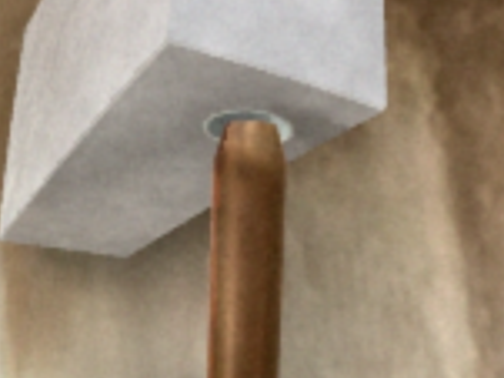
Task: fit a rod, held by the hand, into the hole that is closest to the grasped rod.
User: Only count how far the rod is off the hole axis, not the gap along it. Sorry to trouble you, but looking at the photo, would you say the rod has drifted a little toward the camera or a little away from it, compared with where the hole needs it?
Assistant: toward

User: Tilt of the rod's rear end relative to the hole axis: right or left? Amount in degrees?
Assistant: 1° right

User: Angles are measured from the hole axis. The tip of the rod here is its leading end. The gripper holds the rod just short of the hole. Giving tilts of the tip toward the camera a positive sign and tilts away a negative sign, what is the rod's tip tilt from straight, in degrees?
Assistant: +17°

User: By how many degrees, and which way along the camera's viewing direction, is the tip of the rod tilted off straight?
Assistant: 17° toward the camera

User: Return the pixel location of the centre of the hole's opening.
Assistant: x=248, y=129

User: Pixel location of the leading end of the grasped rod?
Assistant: x=250, y=124

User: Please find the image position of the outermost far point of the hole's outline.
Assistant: x=247, y=145

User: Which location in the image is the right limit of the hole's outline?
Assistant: x=290, y=131

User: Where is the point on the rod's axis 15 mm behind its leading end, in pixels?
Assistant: x=246, y=247

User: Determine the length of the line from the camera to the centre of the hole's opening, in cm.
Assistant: 10.3 cm

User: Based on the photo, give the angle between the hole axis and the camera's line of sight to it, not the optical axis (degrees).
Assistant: 65

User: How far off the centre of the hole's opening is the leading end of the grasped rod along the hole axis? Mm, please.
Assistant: 3.0 mm

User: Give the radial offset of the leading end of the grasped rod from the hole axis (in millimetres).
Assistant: 7.8
